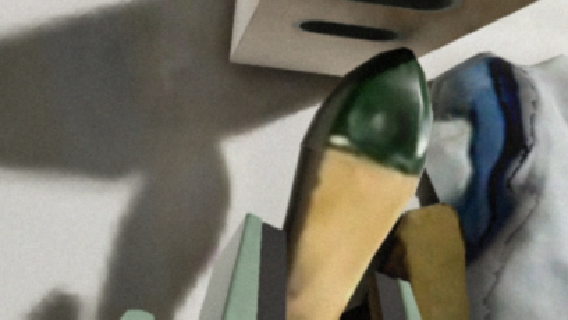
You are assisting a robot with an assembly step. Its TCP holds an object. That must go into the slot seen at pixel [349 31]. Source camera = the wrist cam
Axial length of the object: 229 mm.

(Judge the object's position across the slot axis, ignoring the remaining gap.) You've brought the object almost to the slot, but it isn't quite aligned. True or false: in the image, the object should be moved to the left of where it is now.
True
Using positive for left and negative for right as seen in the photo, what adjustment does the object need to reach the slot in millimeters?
+18 mm
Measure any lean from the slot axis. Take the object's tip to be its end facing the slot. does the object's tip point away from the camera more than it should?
yes
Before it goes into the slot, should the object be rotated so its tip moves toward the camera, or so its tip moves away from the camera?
It should be rotated so its tip moves toward the camera.
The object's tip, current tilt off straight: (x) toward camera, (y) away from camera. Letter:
y
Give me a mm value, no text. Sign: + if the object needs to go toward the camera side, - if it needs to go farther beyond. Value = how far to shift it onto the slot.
9
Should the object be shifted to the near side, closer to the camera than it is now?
Yes
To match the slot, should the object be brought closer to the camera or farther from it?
Closer
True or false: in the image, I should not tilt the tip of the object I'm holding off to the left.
False
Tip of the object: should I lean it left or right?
Left.
